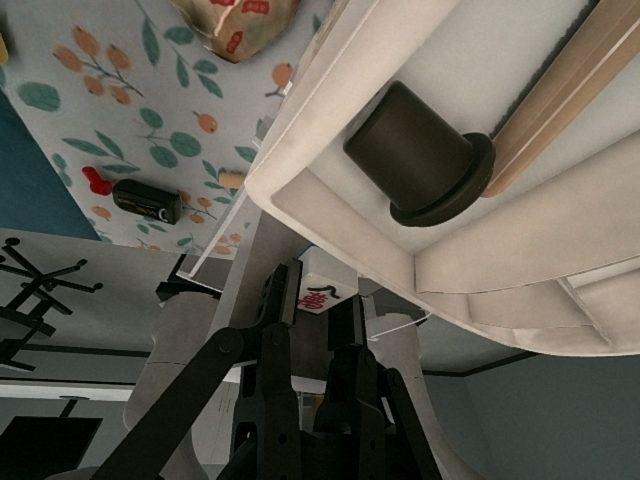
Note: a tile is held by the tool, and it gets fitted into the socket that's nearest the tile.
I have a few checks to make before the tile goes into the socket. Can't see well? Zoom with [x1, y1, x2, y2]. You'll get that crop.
[250, 250, 370, 370]
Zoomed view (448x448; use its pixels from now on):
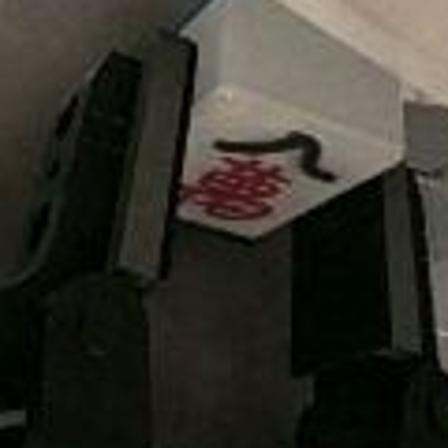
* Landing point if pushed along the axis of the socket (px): [177, 166]
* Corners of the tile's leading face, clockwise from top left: [114, 82], [260, 133], [254, 241], [92, 195]
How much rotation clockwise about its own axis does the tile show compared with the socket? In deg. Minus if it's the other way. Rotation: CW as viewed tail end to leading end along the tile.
0
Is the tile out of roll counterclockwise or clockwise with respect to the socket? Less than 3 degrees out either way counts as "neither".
neither
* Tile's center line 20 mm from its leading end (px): [241, 120]
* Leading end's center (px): [184, 161]
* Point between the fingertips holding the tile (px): [250, 134]
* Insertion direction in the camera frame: [-0.62, 0.53, 0.58]
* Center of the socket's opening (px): [181, 161]
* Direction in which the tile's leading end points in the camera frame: [-0.54, 0.51, 0.67]
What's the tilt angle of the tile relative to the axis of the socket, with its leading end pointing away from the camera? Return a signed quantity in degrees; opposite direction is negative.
7
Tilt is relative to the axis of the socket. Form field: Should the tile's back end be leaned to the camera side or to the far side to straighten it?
The back end should be leaned 7° to the far side.
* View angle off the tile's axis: 35 degrees
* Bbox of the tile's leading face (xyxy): [92, 82, 260, 241]
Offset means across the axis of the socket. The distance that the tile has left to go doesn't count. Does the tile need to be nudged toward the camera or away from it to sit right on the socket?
Away from it
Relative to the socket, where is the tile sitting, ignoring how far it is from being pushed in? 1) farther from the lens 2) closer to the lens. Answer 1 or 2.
2
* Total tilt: 7 degrees
